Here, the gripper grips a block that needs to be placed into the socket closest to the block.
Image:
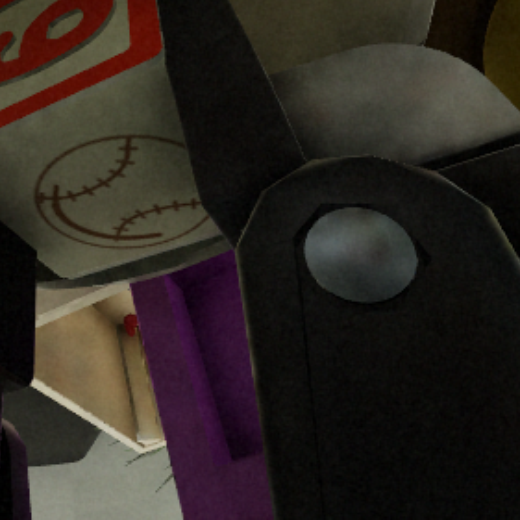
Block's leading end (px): (150, 165)
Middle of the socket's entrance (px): (271, 318)
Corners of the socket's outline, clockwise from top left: (158, 271), (316, 199), (441, 388), (215, 467)
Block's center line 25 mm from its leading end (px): (59, 55)
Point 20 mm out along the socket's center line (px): (232, 268)
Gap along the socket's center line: 3.99 cm
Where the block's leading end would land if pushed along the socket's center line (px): (241, 279)

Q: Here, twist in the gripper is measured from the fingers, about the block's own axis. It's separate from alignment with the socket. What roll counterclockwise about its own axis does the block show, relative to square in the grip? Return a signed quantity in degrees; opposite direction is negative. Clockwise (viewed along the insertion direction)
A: -2

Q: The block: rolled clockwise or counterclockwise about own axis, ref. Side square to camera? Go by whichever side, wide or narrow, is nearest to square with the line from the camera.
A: Clockwise

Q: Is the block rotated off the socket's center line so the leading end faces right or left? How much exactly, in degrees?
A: Right, 1 degree

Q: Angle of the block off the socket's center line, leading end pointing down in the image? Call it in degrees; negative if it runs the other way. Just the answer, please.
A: 0

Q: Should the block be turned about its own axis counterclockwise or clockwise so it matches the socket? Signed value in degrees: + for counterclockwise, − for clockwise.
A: 10

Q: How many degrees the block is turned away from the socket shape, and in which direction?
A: 10° clockwise

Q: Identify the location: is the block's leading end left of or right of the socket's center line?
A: Left

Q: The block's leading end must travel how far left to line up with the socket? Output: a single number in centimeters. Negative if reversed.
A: -0.34

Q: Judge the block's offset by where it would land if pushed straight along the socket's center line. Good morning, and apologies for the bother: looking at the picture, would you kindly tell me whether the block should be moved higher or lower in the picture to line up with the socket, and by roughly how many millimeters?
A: Lower, by 8.2 mm
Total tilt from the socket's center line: 1 degree
